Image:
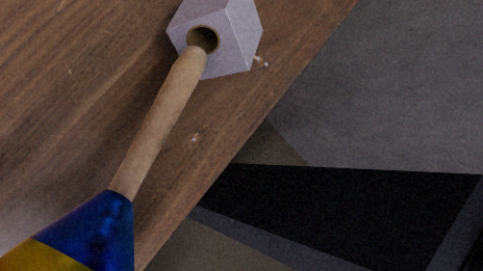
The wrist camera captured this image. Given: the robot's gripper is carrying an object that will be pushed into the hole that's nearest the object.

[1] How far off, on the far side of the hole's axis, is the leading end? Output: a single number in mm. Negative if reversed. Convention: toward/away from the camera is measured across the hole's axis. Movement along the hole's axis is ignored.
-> 4
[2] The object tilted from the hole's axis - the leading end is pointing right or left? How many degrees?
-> Right, 2°
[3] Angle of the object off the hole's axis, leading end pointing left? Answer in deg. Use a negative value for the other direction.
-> -2
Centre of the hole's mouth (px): (202, 40)
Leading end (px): (195, 54)
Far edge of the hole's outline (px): (197, 51)
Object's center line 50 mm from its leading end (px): (162, 115)
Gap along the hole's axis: 7 mm
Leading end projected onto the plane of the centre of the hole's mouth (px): (199, 46)
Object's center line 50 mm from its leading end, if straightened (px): (165, 117)
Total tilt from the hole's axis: 2°
